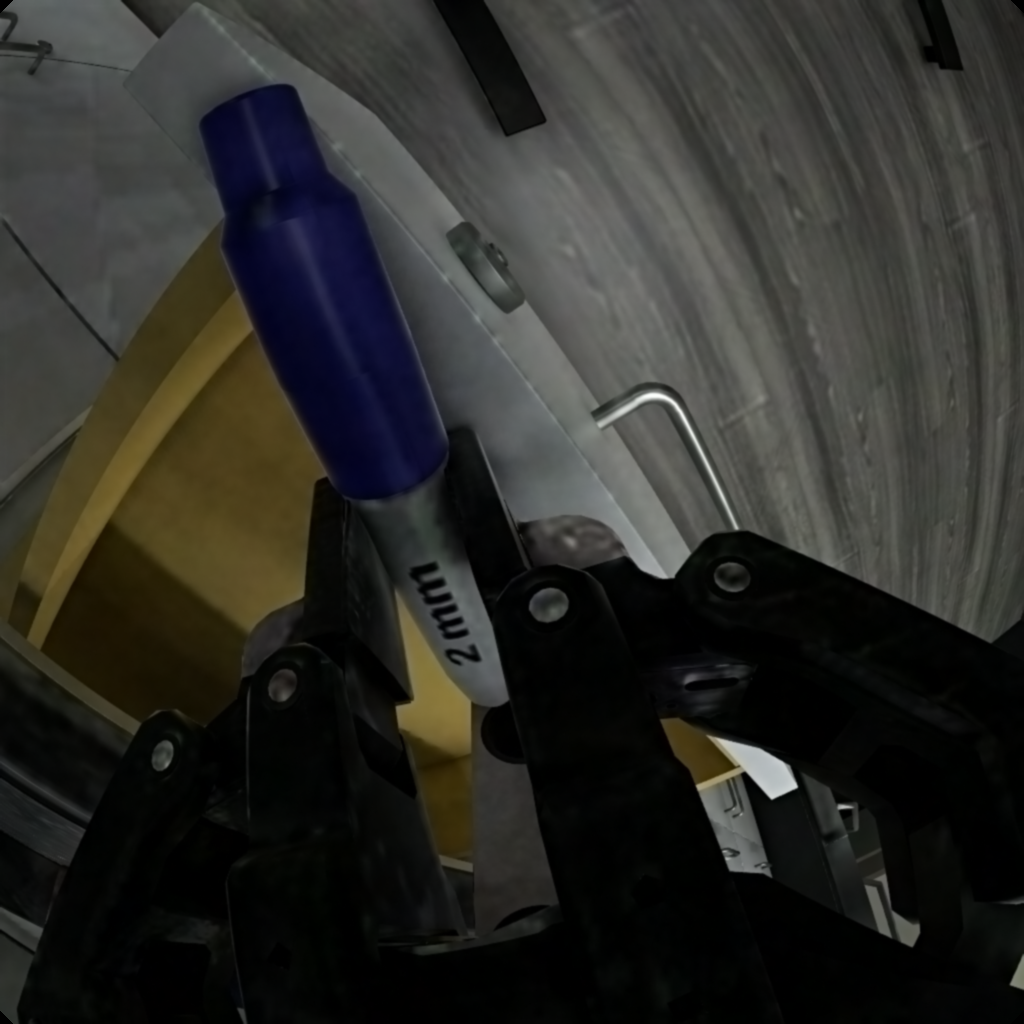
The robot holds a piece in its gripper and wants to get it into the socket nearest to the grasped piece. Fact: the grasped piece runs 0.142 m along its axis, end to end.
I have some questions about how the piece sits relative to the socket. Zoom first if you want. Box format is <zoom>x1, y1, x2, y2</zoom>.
<zoom>330, 440, 680, 790</zoom>
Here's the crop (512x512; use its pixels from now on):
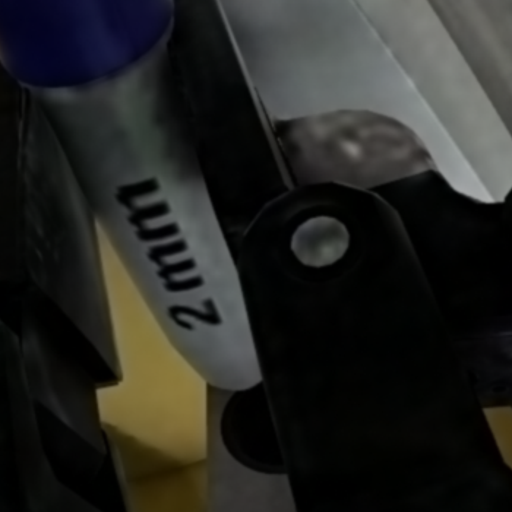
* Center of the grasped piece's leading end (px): (241, 367)
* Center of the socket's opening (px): (282, 420)
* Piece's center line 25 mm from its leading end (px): (208, 304)
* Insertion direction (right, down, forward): [0.20, 0.78, 0.59]
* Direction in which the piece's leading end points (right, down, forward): [0.19, 0.72, 0.67]
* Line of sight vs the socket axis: 30 deg
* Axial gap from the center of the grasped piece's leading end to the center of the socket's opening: 11.1 mm
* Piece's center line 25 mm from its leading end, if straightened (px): (208, 291)
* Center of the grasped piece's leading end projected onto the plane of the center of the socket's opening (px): (253, 395)

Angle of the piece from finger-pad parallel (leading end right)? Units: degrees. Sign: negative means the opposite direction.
0

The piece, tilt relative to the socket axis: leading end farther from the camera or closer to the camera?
Farther

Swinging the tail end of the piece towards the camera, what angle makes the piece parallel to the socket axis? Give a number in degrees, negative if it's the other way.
-6

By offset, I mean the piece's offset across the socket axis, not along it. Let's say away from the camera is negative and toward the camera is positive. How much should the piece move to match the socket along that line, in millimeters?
+8.3 mm

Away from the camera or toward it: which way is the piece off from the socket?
away
